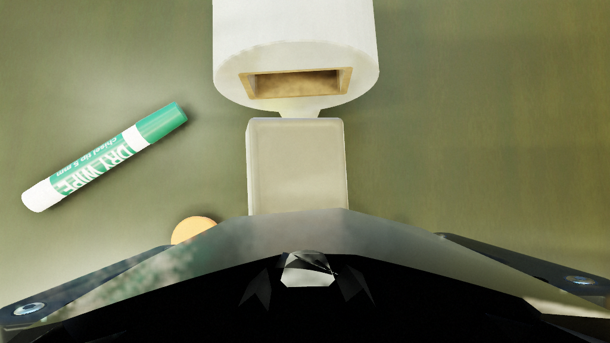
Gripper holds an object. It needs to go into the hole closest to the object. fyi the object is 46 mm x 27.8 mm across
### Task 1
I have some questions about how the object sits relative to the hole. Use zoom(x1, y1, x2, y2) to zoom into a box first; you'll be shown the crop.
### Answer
zoom(180, 30, 380, 230)
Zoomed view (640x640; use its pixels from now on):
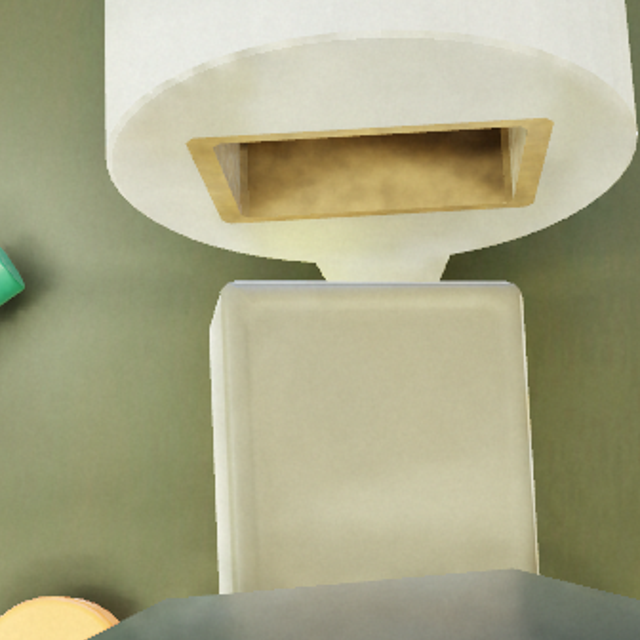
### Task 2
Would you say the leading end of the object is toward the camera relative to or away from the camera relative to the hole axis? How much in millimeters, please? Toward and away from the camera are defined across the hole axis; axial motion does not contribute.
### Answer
Away, 3 mm
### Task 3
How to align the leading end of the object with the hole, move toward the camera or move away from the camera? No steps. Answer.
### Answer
Toward
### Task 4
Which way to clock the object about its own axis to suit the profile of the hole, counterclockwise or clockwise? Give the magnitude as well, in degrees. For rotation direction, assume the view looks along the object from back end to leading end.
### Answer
Counterclockwise, 14 degrees
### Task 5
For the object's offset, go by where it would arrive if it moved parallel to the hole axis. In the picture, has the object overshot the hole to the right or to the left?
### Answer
It has overshot to the left.
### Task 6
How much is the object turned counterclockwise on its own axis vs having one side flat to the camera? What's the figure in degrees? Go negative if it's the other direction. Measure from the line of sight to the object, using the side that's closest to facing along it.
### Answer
-12
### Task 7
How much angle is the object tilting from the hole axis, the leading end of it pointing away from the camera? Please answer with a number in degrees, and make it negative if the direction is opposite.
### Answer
-6
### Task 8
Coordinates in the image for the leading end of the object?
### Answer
[358, 299]
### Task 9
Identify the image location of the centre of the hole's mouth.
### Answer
[373, 175]
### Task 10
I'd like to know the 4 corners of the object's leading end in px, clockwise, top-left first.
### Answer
[221, 278], [522, 279], [470, 316], [209, 318]
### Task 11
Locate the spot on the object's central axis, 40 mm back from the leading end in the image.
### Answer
[371, 550]
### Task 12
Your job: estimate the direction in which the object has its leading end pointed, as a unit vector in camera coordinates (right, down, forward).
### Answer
[-0.05, -1.00, 0.07]
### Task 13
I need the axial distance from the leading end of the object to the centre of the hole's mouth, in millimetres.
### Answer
20 mm
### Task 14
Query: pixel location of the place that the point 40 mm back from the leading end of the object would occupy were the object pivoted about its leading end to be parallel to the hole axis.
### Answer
[370, 549]
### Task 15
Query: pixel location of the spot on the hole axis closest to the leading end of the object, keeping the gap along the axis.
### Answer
[379, 293]
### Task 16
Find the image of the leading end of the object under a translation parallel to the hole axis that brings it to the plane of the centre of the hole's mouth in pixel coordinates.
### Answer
[353, 183]
